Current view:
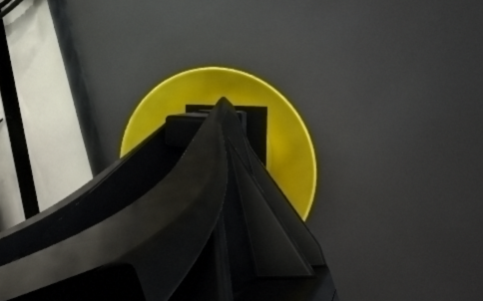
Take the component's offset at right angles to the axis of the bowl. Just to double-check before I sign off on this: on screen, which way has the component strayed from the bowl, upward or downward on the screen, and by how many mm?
Upward, 15.7 mm
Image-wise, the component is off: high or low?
High
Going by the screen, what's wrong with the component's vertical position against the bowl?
It's high
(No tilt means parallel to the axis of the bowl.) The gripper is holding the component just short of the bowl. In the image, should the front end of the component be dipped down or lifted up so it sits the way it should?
down
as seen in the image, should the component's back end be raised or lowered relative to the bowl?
it should be raised.
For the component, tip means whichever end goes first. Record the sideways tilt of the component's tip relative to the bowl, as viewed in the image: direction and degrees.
Right, 12°
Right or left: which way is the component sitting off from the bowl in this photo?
right
